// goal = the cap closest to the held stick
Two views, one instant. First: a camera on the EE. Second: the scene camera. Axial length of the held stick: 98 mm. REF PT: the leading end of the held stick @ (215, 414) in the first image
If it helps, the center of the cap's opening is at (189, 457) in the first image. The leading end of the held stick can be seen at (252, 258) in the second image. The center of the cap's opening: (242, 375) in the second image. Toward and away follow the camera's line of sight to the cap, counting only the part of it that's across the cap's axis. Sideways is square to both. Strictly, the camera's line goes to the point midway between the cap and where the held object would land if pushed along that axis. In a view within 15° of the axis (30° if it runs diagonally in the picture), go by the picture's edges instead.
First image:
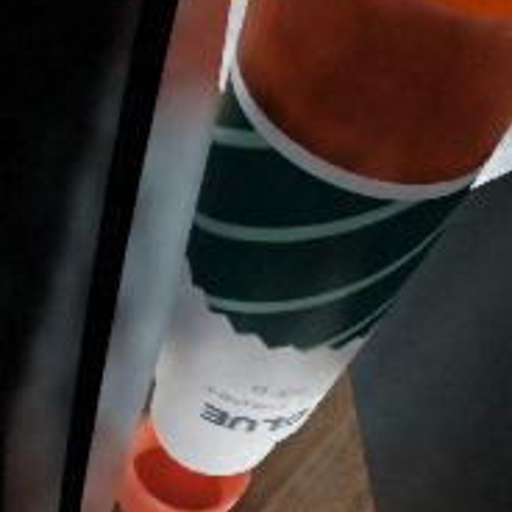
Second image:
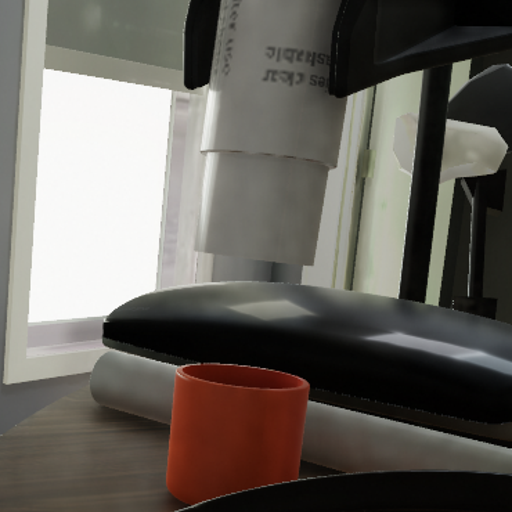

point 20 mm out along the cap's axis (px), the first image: (209, 421)
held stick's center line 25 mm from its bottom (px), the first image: (245, 354)
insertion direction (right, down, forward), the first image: [-0.24, 0.75, 0.62]
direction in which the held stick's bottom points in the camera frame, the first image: [-0.21, 0.73, 0.65]
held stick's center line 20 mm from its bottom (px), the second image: (267, 156)
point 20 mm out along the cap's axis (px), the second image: (252, 276)
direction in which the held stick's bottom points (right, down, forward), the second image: [-0.12, 0.99, 0.11]
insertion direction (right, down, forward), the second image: [-0.08, 0.99, 0.14]
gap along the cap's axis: 23.6 mm
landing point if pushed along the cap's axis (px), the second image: (240, 375)
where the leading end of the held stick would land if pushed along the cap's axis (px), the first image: (191, 458)
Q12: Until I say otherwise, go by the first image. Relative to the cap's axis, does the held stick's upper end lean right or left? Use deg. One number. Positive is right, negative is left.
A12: -1
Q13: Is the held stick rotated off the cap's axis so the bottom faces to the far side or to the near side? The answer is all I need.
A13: far side
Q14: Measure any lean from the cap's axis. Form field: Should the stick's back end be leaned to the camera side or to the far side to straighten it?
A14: The back end should be leaned 3° to the far side.
